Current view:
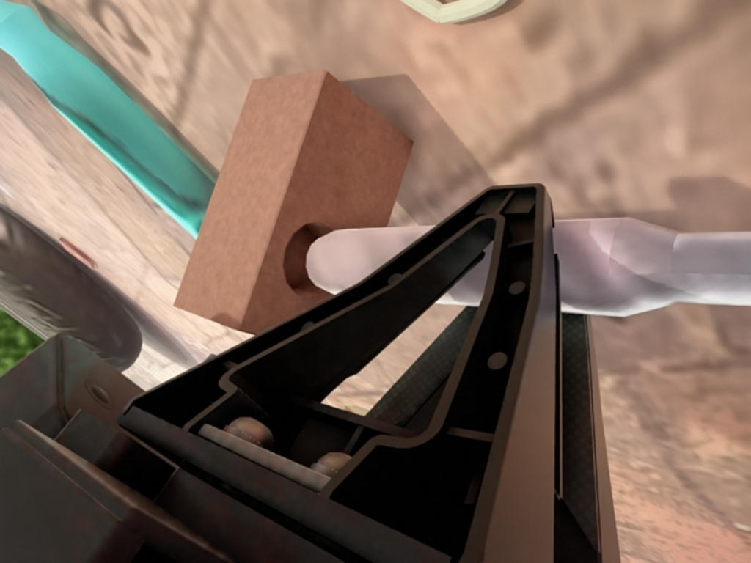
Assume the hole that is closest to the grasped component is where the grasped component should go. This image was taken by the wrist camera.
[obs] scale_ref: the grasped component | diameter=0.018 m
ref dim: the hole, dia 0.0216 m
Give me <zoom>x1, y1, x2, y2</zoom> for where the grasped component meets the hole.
<zoom>260, 190, 390, 320</zoom>
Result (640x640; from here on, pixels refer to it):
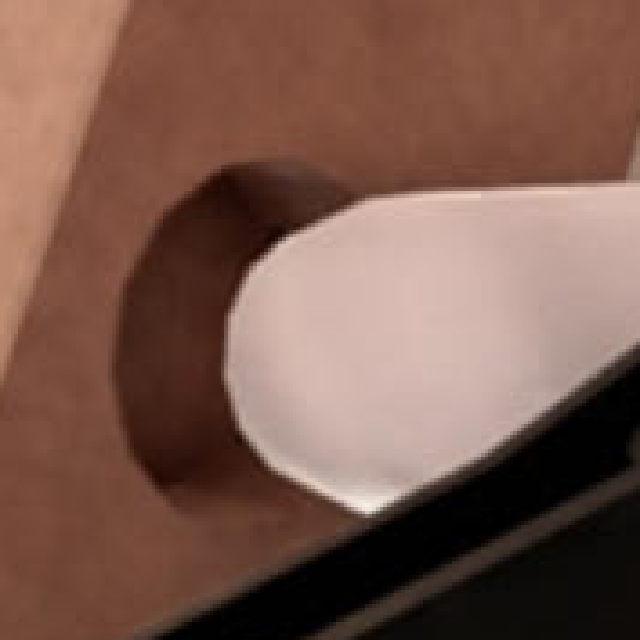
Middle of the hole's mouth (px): [262, 345]
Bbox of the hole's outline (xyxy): [113, 157, 397, 529]
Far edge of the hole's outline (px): [394, 371]
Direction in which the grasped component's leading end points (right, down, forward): [-0.75, -0.03, 0.66]
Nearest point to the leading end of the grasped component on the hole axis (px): [326, 357]
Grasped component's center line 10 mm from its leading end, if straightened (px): [445, 383]
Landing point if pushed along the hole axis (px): [255, 344]
